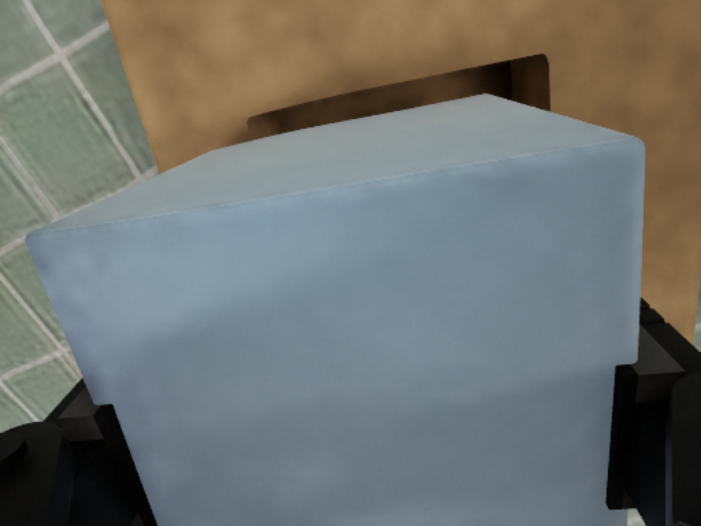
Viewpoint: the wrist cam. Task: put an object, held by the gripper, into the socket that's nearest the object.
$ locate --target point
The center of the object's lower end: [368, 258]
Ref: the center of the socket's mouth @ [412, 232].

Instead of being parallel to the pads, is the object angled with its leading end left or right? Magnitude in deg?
0 deg
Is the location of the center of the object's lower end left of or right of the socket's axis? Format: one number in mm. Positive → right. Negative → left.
-12.1
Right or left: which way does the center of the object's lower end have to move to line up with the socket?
right
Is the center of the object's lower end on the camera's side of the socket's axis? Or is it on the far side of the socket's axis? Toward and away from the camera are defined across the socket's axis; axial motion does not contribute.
far side
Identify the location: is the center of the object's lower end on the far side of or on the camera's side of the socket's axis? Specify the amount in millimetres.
4.7 mm to the far side
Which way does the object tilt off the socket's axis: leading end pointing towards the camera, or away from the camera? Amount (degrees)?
1 deg away
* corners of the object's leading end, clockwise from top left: [207, 145], [489, 92], [509, 356], [276, 384]
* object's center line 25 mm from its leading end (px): [365, 299]
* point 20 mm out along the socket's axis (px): [416, 260]
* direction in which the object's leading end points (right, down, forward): [0.06, -0.37, 0.93]
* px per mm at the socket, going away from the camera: 3.5
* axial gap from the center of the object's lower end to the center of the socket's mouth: 6.4 mm
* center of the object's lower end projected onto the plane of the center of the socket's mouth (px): [369, 250]
